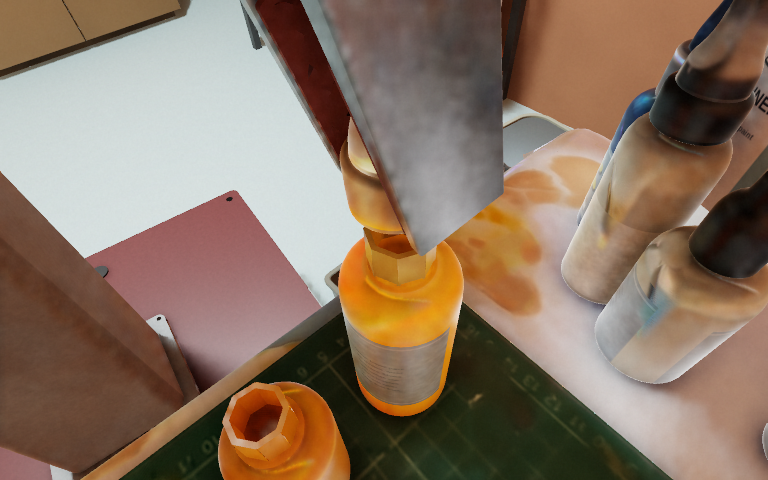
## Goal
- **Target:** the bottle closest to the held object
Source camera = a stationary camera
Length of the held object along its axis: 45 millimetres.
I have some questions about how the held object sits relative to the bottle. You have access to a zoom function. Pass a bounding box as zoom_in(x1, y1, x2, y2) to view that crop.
zoom_in(280, 120, 450, 290)
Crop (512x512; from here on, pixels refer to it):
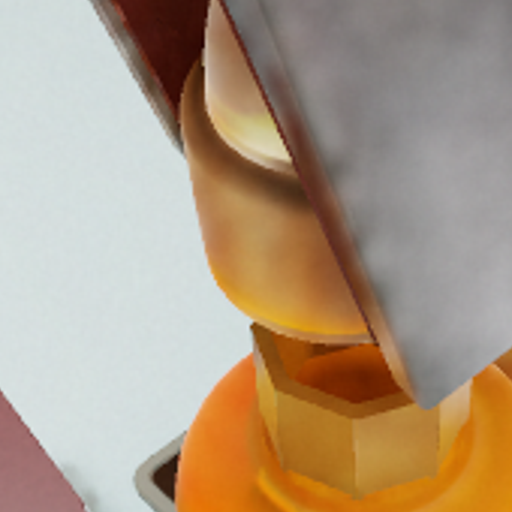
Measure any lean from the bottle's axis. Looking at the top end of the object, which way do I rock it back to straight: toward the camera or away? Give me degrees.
Away from the camera, 3°
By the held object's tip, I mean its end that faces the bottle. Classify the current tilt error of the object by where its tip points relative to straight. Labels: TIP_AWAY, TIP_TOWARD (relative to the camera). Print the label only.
TIP_AWAY
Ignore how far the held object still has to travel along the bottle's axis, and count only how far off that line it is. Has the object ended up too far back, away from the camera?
Yes
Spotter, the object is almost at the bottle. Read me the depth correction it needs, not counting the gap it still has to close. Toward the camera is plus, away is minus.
+3.9 mm
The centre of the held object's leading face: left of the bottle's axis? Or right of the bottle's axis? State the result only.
Left
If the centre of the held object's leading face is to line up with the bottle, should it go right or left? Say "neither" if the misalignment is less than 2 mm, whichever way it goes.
neither
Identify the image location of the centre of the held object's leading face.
(351, 229)
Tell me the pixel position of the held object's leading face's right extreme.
(500, 220)
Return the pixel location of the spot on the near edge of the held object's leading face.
(353, 347)
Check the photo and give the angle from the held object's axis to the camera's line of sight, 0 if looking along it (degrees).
43
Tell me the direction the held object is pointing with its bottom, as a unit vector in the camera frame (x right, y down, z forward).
[0.10, 0.60, 0.80]
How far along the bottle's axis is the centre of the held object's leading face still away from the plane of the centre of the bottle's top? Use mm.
7.3 mm
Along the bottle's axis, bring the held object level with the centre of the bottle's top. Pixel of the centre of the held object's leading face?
(352, 293)
